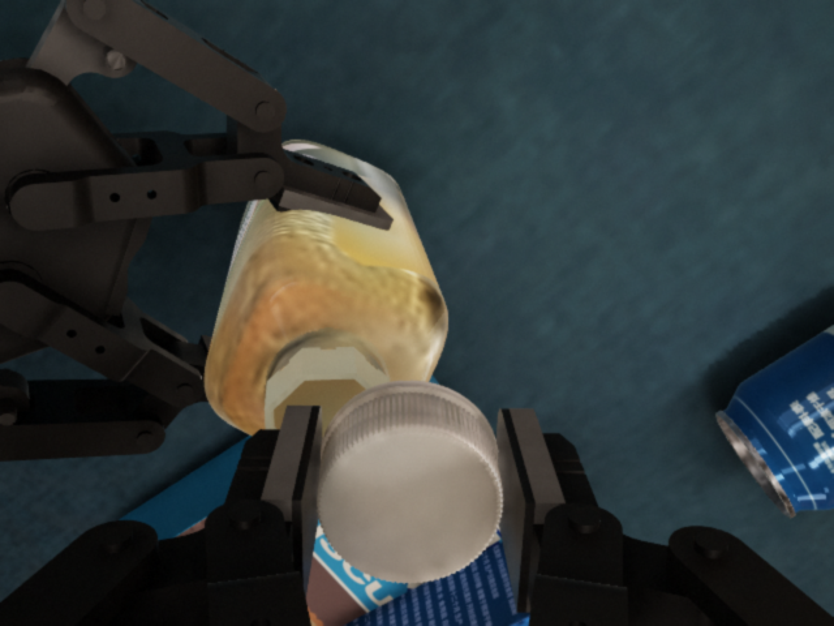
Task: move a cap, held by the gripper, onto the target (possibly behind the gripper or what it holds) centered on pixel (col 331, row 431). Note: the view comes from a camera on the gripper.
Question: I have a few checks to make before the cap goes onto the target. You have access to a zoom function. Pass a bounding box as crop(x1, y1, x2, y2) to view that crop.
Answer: crop(140, 136, 630, 626)
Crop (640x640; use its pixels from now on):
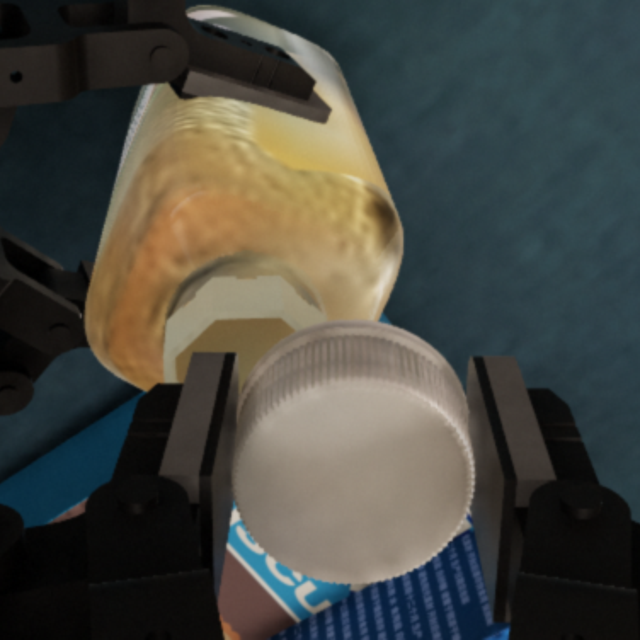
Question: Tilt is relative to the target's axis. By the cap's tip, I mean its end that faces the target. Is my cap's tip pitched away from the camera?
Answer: Yes.
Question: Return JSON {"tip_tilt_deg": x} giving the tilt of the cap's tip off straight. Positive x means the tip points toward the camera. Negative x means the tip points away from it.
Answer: {"tip_tilt_deg": -2}
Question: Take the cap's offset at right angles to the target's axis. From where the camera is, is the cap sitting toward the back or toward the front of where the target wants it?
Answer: front
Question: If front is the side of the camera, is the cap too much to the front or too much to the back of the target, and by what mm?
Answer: Too much to the front, 2.0 mm.
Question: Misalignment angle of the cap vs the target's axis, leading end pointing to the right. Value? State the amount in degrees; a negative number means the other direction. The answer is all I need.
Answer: +5
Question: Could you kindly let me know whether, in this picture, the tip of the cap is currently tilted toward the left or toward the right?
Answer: The tip is tilted toward the right.
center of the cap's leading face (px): (351, 424)
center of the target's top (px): (250, 386)
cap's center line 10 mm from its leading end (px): (353, 458)
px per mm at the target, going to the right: 5.8
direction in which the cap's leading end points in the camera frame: [-0.03, -0.36, 0.93]
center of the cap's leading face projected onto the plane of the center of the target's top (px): (338, 363)
